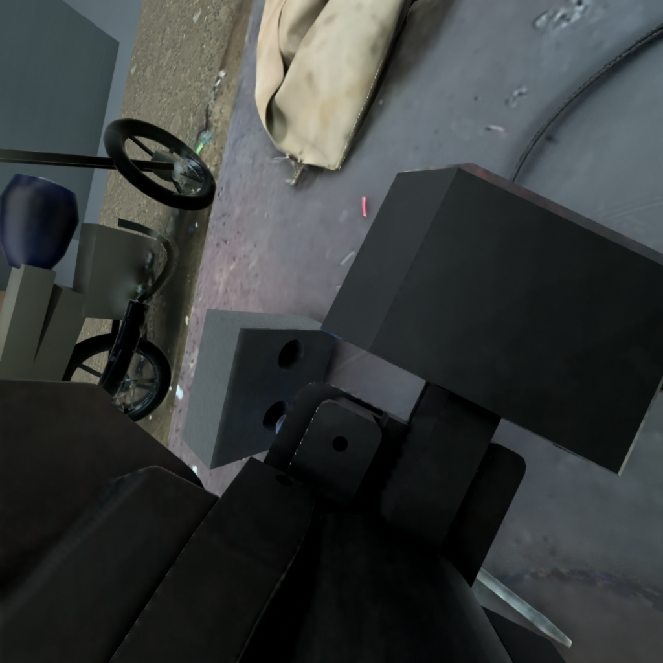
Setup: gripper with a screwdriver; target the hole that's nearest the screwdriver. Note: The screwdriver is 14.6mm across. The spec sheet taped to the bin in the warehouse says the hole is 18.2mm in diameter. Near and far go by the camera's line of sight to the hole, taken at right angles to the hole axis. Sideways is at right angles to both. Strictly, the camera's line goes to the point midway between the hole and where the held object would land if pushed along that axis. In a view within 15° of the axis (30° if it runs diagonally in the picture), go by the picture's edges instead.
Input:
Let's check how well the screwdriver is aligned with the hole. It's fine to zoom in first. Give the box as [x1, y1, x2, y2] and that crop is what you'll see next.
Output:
[220, 360, 320, 460]
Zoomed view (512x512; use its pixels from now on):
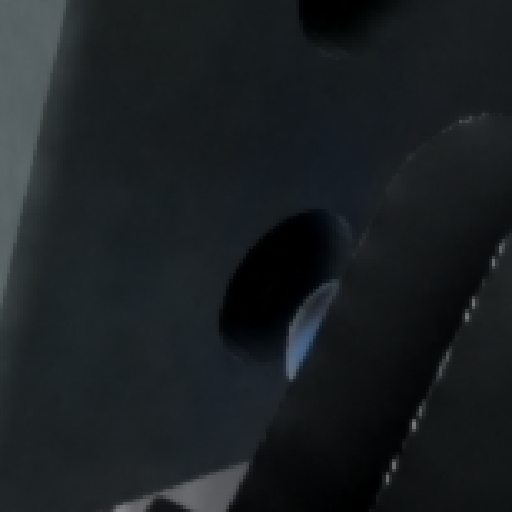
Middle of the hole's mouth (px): (289, 287)
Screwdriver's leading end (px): (316, 314)
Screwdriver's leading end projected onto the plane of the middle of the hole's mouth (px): (286, 291)
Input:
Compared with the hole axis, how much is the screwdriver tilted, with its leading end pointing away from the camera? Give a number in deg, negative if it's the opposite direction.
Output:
-5.0
